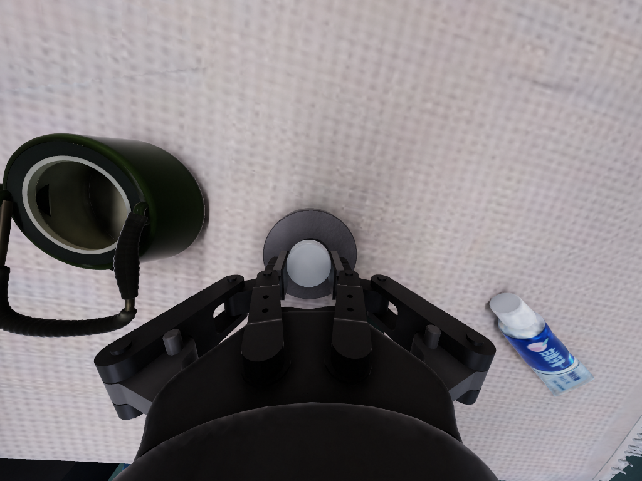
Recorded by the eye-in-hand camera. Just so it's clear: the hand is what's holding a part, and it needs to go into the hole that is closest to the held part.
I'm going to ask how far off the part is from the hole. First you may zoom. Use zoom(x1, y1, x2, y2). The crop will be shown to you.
zoom(240, 200, 340, 300)
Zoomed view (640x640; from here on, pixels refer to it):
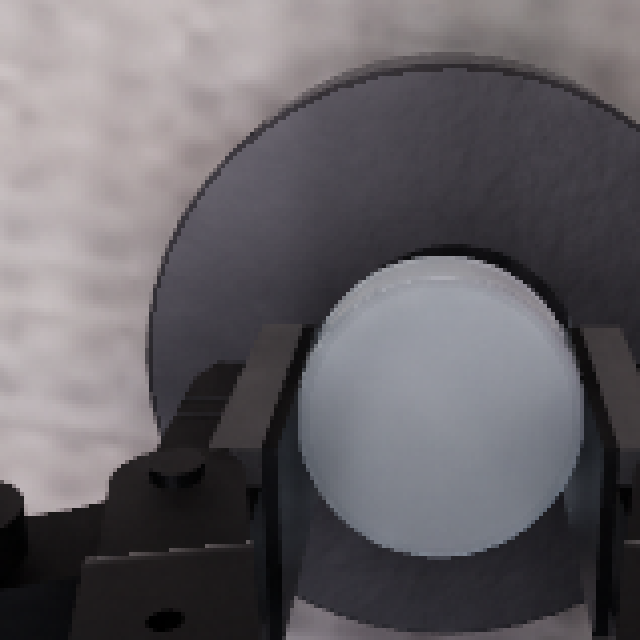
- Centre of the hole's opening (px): (453, 366)
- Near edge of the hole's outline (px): (448, 244)
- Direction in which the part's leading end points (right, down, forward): [-0.06, -0.05, 1.00]
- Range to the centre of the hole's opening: 17.3 cm
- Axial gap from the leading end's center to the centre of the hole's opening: 14.6 mm
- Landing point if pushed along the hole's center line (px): (440, 352)
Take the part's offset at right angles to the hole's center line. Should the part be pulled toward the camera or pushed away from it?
pushed
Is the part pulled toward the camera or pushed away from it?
pulled
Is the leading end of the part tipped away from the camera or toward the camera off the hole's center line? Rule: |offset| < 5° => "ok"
Away
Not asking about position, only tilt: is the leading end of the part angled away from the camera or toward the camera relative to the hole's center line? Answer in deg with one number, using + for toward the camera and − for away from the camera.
-11
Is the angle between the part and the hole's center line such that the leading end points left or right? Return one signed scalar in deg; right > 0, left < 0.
0
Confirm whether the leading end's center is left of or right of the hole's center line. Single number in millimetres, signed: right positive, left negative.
-1.7
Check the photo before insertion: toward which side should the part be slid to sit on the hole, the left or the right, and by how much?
The right, 1.7 mm
